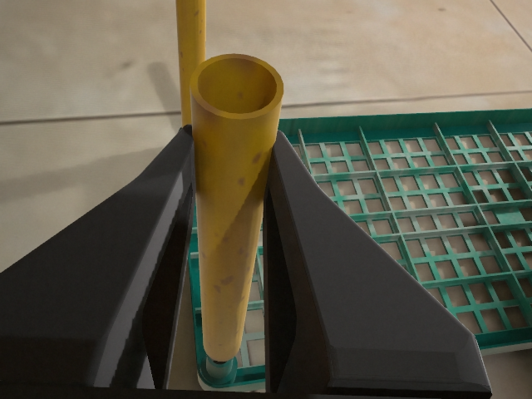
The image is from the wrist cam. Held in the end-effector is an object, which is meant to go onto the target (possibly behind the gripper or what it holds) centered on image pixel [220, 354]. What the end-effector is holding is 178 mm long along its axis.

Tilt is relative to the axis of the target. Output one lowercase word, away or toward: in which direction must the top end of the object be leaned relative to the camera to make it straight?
away
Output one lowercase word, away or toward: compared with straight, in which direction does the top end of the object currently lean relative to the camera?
toward
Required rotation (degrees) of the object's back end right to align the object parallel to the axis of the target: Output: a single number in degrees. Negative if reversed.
+0.7
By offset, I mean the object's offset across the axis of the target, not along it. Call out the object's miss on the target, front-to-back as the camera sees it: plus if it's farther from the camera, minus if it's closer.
-4.6 mm
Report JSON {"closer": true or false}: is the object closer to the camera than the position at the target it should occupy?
{"closer": true}
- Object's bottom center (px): (222, 342)
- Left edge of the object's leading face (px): (203, 340)
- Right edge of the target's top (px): (233, 355)
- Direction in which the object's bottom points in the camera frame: [-0.10, 0.55, 0.83]
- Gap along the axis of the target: 34.7 mm
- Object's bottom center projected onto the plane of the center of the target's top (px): (220, 362)
